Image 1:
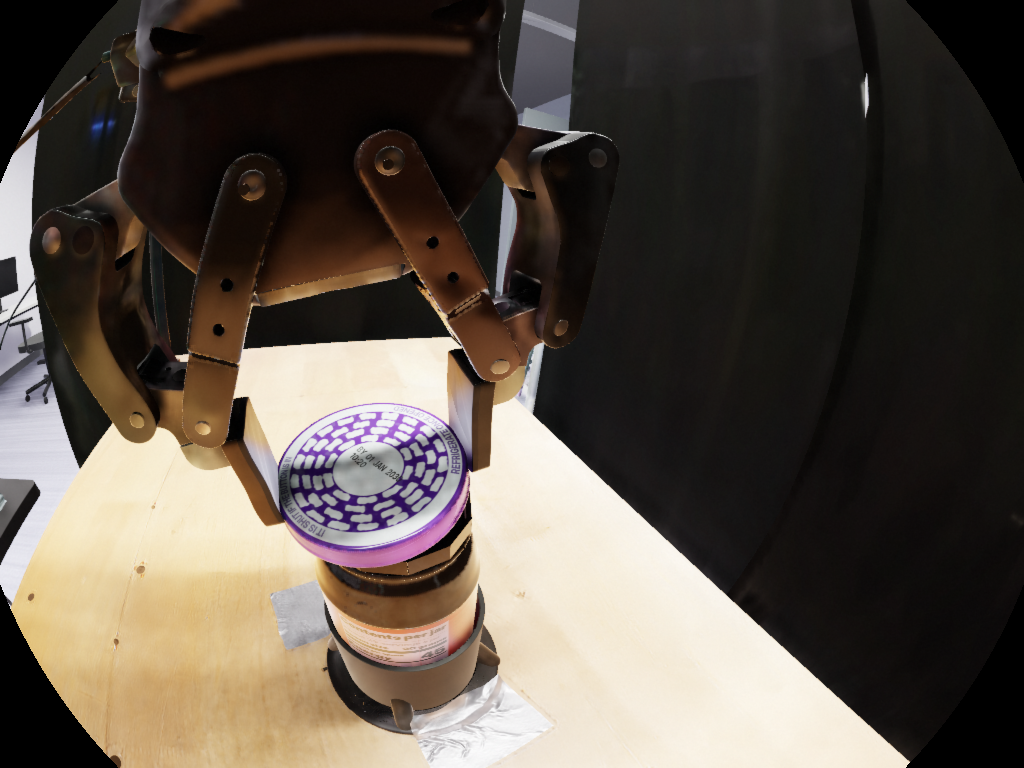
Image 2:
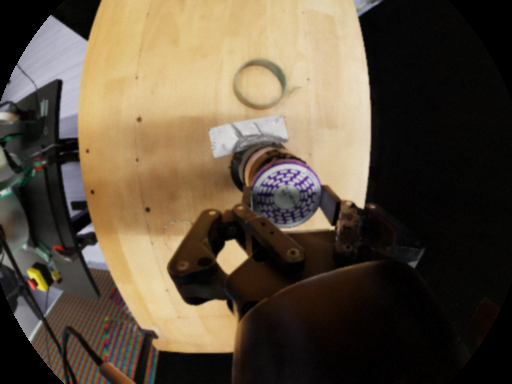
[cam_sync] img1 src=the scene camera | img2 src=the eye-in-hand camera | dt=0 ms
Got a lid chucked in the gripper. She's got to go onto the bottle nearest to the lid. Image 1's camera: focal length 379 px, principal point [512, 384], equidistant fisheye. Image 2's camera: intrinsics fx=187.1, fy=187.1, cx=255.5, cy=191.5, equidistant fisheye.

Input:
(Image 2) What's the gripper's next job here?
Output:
Swing the lid's tail end 8° to the right and 9° toward the top of the picture, pivoting on its leading end. Shift the lid 7.3 mm to the right and 3.6 mm toward the top of the picture. Then push it straight on.
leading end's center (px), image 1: [372, 481]
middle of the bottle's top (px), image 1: [392, 500]
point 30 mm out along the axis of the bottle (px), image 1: [388, 431]
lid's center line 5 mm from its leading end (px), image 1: [369, 471]
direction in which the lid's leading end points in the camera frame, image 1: [-0.06, 0.82, 0.57]
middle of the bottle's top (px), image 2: [288, 186]
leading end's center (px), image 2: [285, 194]
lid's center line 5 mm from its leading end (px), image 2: [286, 196]
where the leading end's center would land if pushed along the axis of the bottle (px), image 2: [281, 190]
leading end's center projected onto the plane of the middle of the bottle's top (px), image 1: [375, 509]
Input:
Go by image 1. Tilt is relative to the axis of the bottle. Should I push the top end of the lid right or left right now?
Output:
Right
